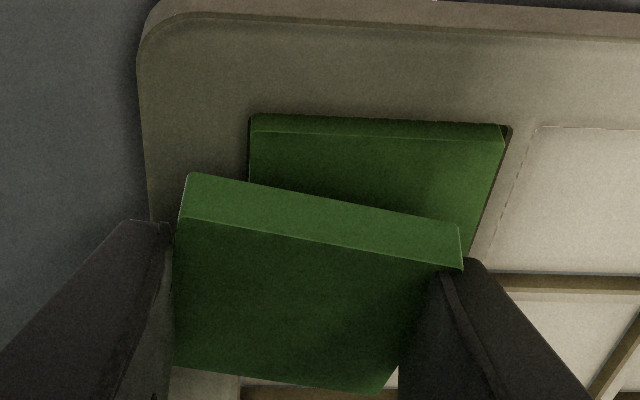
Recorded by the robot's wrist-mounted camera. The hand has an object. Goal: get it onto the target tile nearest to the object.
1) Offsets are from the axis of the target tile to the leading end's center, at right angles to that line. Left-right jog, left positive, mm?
-7.4 mm
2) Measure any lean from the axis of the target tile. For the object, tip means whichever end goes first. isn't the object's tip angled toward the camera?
yes
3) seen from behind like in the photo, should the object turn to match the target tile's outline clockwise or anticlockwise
anticlockwise
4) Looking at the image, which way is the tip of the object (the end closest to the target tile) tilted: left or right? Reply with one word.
right
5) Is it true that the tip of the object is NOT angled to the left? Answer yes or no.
yes
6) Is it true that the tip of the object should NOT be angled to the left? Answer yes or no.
no
